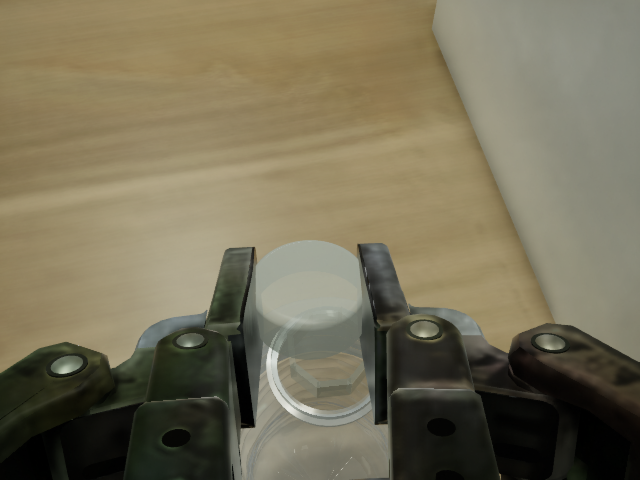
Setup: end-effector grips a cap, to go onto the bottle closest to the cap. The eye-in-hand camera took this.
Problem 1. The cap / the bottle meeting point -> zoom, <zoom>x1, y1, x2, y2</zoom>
<zoom>170, 240, 410, 480</zoom>
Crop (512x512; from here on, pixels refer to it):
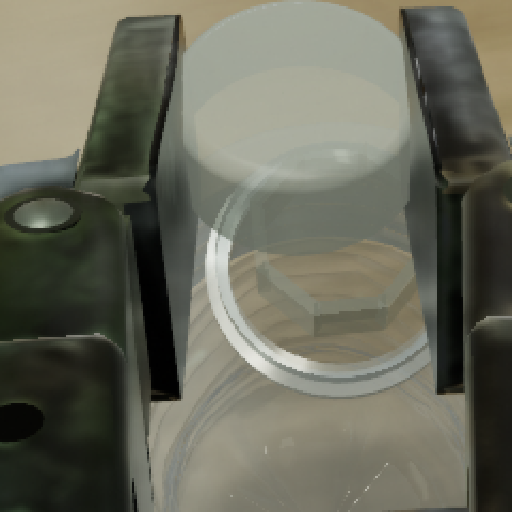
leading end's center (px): [299, 155]
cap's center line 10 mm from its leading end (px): [295, 90]
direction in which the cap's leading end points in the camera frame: [0.03, 0.72, 0.70]
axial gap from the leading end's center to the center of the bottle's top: 7.4 mm
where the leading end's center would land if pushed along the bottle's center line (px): [299, 183]
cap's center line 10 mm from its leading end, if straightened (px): [298, 114]
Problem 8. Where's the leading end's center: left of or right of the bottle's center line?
left
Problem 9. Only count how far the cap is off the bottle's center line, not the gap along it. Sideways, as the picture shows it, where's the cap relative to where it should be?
Too far left
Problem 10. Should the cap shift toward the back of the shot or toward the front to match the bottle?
Toward the front
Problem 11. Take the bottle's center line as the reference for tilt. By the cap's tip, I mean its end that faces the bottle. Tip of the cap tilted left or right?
Right
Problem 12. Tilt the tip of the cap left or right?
Left
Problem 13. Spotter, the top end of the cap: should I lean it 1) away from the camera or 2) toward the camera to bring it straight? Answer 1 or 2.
2
